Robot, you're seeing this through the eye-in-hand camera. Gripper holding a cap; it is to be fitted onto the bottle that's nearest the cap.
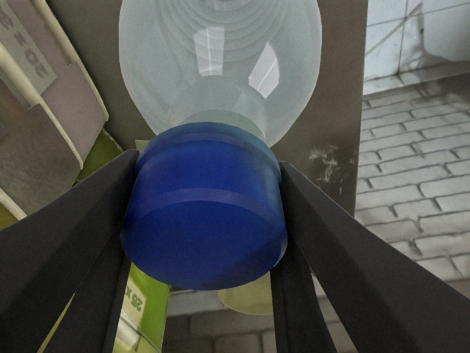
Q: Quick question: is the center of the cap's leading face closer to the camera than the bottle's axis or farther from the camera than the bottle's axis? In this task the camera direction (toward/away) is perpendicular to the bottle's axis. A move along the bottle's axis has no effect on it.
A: Farther
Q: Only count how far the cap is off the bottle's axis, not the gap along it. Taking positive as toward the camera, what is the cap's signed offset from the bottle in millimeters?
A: -1.7 mm
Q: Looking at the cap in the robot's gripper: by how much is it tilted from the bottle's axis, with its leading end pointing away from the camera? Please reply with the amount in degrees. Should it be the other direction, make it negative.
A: -1
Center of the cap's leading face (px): (208, 183)
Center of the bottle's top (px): (218, 152)
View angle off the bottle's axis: 38 deg
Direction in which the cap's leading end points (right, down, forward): [-0.02, -0.68, 0.74]
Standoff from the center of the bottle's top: 10.3 mm
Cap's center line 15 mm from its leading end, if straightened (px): (205, 232)
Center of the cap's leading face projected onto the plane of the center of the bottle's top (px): (210, 157)
